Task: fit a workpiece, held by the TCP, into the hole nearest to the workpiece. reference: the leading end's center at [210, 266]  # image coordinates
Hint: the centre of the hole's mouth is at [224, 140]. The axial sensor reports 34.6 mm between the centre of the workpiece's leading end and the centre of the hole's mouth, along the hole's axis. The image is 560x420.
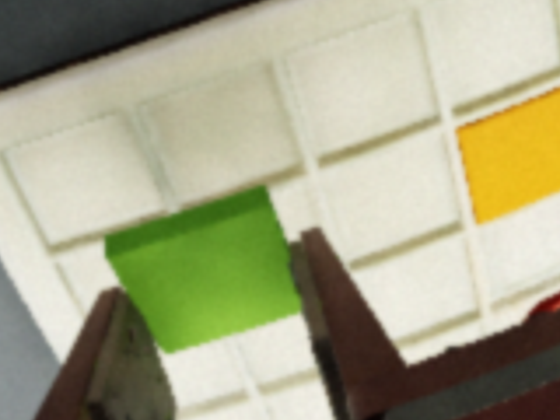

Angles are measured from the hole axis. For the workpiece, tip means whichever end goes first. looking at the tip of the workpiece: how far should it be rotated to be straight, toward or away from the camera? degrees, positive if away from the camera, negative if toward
+7.5°

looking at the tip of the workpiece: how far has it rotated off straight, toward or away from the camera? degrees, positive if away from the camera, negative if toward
-7.5°

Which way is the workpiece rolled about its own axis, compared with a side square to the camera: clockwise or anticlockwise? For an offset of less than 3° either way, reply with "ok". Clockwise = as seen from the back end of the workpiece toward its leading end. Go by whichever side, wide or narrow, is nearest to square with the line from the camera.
Anticlockwise

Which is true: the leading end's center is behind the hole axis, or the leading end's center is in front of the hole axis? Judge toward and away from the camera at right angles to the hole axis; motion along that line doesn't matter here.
Behind

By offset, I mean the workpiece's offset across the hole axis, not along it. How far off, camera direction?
3 mm too far from the camera.

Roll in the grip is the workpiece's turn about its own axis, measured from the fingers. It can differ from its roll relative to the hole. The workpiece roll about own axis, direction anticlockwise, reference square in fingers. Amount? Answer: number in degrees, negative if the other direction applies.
1.6
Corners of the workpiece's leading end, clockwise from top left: [102, 236], [265, 183], [307, 291], [161, 337]
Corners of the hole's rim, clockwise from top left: [135, 103], [272, 59], [308, 174], [180, 214]
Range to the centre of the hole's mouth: 16.7 cm
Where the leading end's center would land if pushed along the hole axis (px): [193, 158]
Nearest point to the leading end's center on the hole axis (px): [248, 245]
